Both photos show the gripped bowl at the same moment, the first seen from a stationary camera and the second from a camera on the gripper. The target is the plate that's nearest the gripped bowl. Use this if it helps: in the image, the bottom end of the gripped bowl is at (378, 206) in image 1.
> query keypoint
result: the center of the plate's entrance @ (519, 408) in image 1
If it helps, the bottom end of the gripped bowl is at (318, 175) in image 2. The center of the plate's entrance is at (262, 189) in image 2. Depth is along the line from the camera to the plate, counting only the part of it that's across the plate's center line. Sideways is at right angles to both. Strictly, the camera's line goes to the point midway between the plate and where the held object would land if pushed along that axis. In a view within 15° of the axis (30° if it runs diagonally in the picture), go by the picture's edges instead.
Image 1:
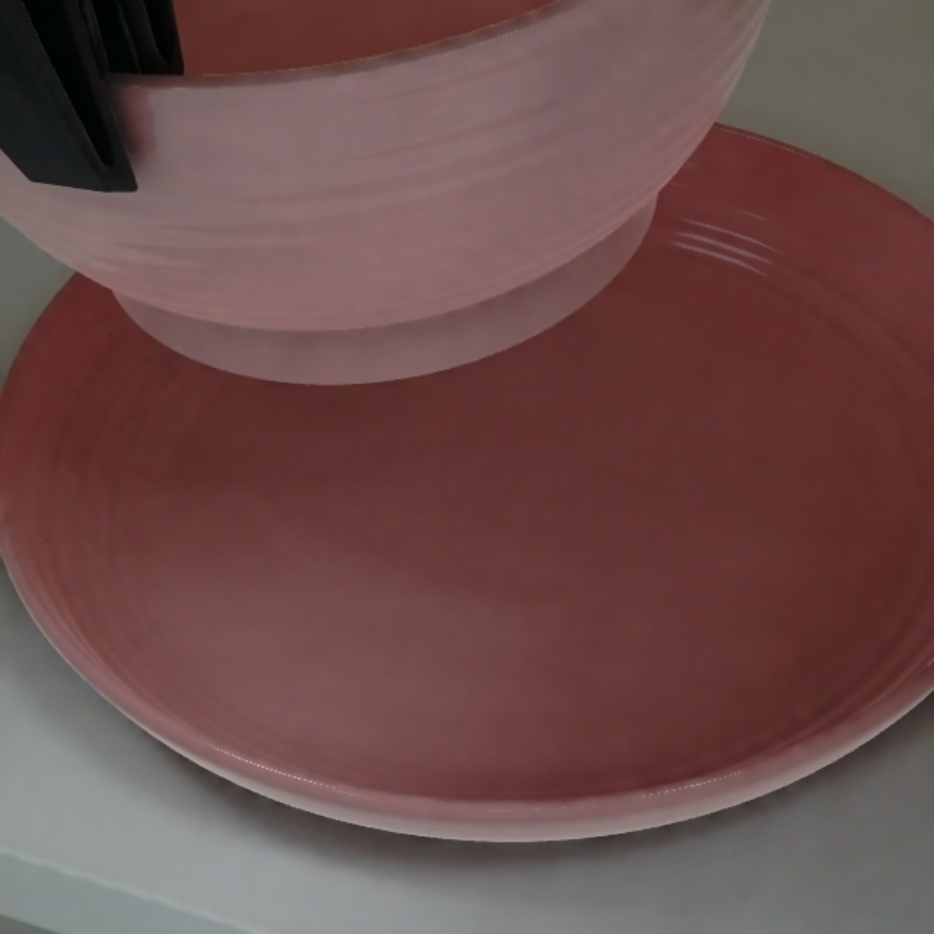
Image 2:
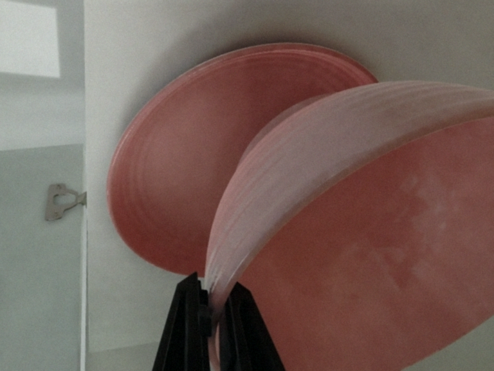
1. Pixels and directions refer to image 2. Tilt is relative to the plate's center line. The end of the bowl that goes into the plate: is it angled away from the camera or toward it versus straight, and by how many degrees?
Away from the camera, 5°

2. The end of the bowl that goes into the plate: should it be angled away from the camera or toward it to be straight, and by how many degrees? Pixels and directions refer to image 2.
Toward the camera, 5°

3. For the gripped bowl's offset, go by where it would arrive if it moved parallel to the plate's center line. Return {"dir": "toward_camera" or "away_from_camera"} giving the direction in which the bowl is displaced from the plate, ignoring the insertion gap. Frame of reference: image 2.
{"dir": "toward_camera"}
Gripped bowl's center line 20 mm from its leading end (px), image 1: (360, 105)
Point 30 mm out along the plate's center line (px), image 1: (514, 262)
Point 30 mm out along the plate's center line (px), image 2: (280, 227)
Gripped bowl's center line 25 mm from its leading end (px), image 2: (341, 207)
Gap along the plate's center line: 22.7 mm
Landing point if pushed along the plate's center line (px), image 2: (300, 149)
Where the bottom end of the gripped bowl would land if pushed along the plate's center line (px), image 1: (386, 314)
